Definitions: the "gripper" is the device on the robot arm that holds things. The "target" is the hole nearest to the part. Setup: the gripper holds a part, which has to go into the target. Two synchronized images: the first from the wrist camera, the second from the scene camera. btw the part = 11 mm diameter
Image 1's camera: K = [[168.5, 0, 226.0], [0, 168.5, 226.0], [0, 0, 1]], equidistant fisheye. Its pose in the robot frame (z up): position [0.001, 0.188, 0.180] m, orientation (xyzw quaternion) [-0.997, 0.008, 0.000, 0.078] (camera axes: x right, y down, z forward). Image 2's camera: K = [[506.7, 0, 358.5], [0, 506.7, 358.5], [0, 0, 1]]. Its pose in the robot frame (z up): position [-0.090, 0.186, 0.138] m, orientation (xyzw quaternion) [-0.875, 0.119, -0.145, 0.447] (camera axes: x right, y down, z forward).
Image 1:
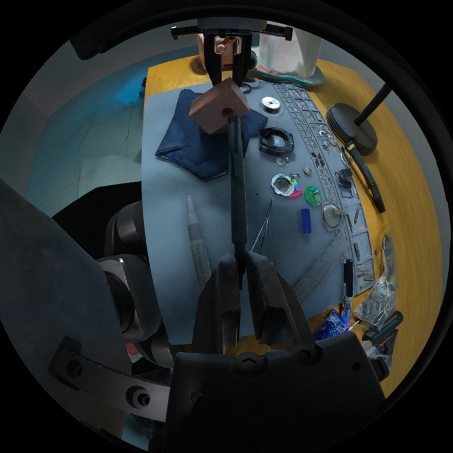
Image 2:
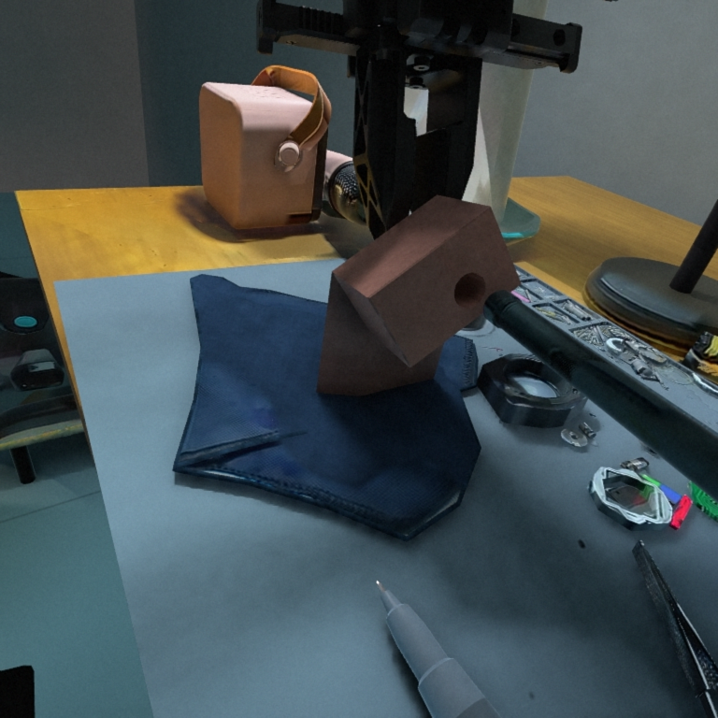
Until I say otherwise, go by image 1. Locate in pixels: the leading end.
[233, 119]
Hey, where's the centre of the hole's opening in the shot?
[227, 113]
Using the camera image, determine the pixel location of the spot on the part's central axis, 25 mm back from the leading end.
[235, 139]
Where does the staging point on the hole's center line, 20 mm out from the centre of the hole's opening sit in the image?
[227, 124]
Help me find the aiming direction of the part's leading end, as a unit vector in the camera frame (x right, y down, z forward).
[-0.02, -0.97, 0.23]
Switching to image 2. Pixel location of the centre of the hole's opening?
[470, 290]
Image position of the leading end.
[496, 304]
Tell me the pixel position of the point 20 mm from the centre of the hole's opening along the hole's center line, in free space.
[507, 308]
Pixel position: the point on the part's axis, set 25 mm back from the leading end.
[547, 342]
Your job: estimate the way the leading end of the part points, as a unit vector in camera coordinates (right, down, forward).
[-0.35, -0.50, 0.79]
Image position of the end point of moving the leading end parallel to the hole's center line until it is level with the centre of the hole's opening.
[482, 297]
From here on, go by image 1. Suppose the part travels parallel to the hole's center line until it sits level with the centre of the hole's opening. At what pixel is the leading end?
[233, 115]
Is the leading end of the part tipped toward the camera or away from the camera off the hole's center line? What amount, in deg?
7.9° toward
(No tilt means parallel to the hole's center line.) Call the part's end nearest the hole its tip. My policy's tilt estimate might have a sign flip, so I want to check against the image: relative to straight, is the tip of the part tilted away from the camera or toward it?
The tip is tilted toward the camera.
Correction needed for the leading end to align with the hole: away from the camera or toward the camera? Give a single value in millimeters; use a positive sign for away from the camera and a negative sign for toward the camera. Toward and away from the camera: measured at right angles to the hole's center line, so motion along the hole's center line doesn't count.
-3.0
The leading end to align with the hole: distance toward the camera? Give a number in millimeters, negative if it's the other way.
3.0
